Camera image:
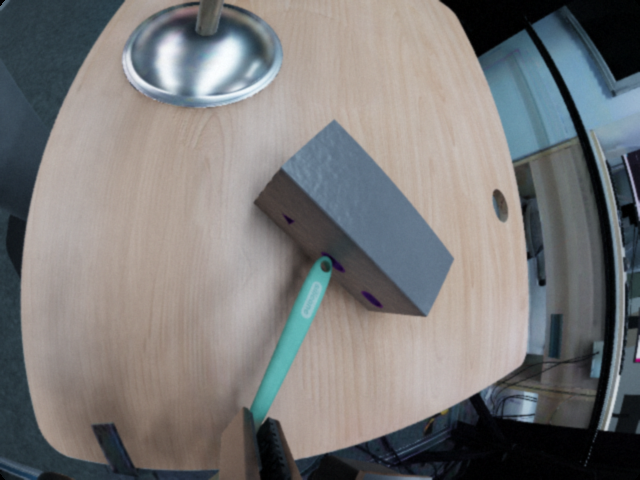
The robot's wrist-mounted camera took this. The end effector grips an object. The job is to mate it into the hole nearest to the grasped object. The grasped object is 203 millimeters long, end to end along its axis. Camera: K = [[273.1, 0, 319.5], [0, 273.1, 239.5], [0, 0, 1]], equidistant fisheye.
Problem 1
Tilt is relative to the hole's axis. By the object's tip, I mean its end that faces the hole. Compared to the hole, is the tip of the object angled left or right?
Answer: Left.
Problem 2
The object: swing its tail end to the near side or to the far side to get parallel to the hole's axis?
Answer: far side
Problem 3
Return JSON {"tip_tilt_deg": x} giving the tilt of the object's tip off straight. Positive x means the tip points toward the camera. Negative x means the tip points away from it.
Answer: {"tip_tilt_deg": -10.6}
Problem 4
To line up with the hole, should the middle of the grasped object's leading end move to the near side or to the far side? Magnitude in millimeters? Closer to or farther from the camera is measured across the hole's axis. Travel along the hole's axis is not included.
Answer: far side, 1.8 mm
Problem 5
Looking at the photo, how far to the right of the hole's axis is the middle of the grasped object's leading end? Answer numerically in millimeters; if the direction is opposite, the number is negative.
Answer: -4.8
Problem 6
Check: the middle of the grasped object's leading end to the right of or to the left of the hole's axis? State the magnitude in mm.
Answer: left, 4.8 mm
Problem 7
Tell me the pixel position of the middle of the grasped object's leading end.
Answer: (327, 257)
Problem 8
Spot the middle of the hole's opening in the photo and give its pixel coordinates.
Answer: (333, 262)
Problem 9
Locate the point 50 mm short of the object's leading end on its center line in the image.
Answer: (297, 326)
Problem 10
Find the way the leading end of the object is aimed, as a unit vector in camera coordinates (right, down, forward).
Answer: [0.36, -0.75, 0.56]
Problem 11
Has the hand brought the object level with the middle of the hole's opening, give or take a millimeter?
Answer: yes
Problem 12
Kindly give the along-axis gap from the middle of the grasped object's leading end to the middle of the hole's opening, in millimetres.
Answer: 0.4 mm
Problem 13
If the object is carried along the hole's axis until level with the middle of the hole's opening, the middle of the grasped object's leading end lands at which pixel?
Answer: (327, 257)
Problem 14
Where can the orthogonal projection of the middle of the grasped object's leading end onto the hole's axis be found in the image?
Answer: (332, 262)
